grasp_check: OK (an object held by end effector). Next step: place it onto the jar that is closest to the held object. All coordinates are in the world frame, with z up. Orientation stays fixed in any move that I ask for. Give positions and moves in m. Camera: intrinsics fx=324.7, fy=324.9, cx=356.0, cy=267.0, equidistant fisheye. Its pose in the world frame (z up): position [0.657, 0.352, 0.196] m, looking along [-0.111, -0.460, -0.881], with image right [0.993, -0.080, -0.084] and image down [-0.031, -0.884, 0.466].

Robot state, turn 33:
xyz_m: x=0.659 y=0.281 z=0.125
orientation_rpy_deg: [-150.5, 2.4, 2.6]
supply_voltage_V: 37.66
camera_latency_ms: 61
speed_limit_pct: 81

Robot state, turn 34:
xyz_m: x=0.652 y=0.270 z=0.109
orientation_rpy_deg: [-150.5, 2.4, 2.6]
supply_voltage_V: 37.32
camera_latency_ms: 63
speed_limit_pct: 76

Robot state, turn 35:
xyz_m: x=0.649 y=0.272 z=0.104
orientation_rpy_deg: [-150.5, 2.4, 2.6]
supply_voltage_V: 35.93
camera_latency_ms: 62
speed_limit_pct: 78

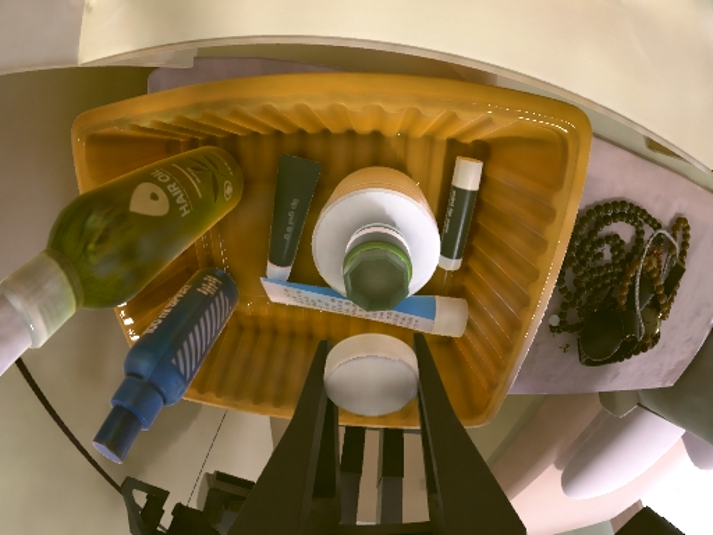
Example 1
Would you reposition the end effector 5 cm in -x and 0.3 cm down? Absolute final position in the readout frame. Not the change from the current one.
x=0.599 y=0.272 z=0.101

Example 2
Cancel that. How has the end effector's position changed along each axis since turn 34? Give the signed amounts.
x=-0.003 y=0.002 z=-0.005

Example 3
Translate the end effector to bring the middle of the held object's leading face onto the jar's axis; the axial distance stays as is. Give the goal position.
x=0.650 y=0.288 z=0.104
